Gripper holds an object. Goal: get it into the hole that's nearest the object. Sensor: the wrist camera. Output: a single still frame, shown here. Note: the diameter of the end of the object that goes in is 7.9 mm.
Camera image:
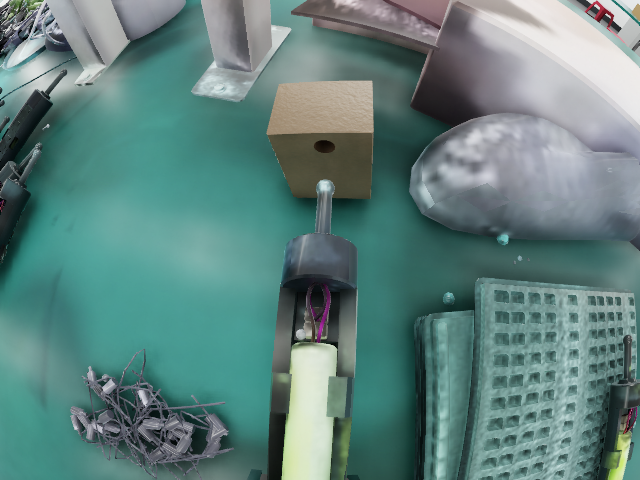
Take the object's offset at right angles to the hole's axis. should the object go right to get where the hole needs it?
no
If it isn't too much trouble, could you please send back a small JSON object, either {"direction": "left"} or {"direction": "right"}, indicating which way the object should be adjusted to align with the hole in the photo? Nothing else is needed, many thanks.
{"direction": "left"}
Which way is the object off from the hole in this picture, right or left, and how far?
Right, 2.0 mm
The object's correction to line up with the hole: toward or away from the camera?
Toward
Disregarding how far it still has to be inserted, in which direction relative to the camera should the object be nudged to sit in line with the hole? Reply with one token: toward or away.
toward
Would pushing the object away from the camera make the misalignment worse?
Yes
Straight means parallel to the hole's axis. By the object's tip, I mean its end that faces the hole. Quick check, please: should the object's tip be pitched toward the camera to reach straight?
Yes
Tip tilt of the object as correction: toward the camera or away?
As correction, the tip should be tilted 9° toward the camera.
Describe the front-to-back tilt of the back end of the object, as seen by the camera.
Leaning toward the camera
